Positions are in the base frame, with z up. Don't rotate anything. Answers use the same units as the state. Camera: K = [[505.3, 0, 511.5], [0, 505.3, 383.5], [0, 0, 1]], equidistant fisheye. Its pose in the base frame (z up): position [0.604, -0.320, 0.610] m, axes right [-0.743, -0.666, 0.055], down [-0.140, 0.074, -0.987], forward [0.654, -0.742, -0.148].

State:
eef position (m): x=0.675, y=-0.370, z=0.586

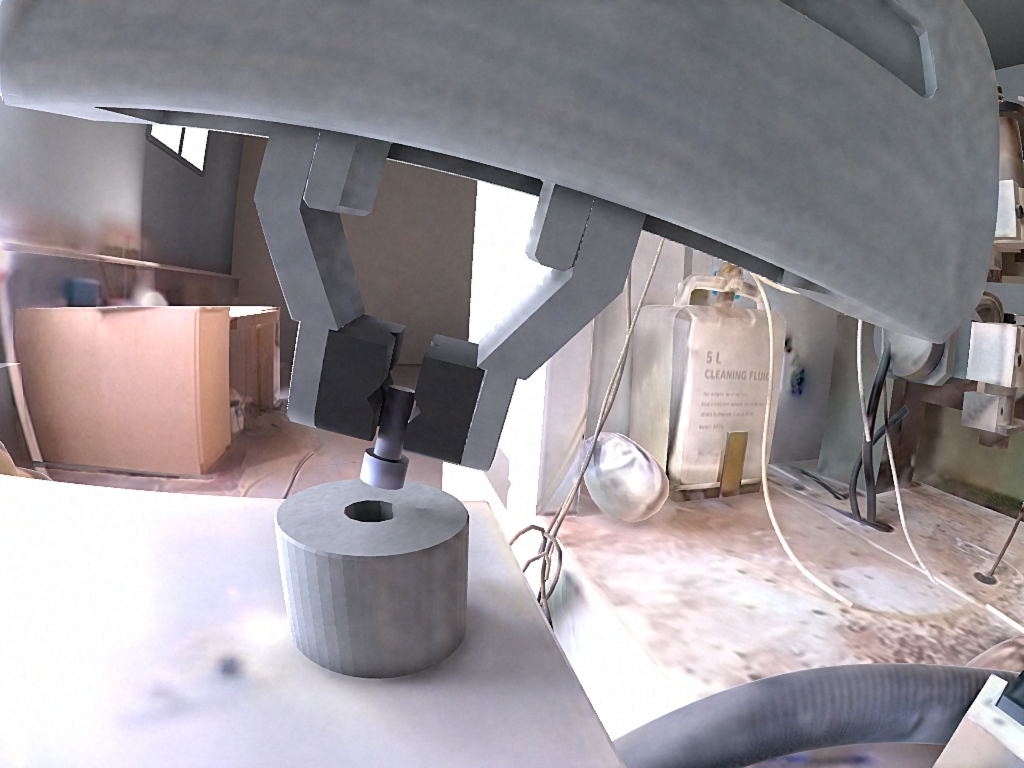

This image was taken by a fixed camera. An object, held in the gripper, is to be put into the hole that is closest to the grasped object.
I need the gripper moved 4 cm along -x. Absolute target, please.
x=0.635, y=-0.370, z=0.586
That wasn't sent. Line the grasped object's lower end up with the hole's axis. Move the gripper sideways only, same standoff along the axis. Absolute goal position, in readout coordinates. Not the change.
x=0.674, y=-0.367, z=0.586
